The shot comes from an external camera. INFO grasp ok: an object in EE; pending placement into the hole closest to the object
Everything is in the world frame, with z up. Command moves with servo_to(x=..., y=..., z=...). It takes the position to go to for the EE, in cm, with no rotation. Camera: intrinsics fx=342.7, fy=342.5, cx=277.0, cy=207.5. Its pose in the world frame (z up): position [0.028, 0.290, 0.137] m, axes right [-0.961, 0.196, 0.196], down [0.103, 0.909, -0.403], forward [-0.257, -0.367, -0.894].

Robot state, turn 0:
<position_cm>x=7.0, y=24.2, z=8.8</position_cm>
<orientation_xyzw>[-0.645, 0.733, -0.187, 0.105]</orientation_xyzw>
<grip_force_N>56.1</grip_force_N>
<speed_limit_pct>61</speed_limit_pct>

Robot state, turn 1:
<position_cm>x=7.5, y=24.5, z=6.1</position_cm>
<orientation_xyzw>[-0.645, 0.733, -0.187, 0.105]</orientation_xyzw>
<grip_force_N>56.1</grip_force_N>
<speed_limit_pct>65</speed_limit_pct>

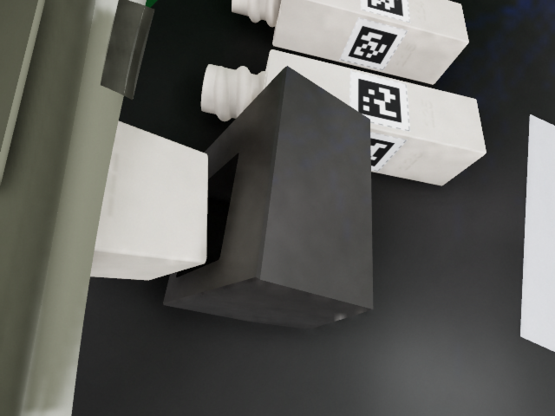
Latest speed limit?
65%
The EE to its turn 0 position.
servo_to(x=7.0, y=24.2, z=8.8)
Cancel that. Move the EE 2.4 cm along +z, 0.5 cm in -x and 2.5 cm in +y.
servo_to(x=7.0, y=27.0, z=8.5)
